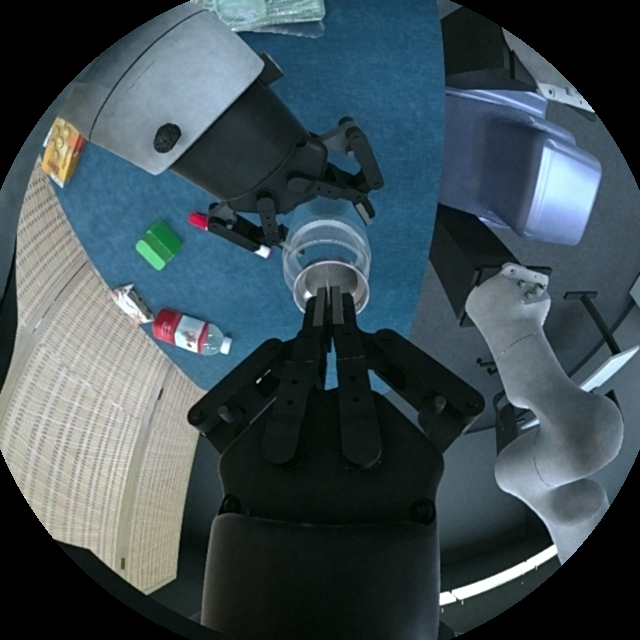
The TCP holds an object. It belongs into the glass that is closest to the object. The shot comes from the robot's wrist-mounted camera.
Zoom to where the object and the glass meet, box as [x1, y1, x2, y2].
[250, 170, 420, 340]
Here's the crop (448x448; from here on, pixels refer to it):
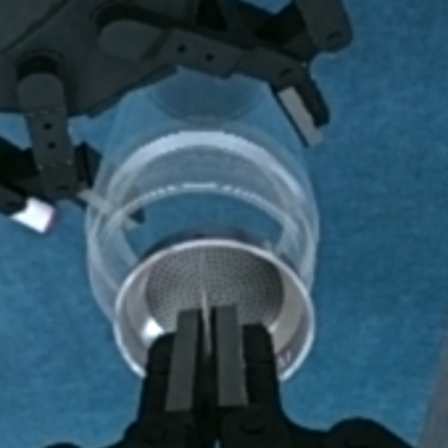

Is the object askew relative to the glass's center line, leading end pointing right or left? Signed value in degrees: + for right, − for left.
1

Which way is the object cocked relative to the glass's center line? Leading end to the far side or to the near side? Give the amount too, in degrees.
far side, 6 deg

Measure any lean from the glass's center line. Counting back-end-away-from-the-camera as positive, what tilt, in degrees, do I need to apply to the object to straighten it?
6 degrees

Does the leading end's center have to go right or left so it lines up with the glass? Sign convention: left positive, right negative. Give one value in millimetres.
4

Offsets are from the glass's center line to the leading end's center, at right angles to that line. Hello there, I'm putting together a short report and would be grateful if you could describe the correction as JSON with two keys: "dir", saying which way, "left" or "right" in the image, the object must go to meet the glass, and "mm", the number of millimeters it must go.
{"dir": "left", "mm": 4}
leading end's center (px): [214, 296]
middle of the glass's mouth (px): [200, 280]
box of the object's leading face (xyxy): [137, 227, 292, 356]
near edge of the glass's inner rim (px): [201, 191]
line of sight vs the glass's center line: 38 deg
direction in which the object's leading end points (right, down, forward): [0.05, -0.68, 0.73]
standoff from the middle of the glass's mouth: 4 mm
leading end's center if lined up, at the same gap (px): [200, 289]
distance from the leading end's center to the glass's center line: 4 mm
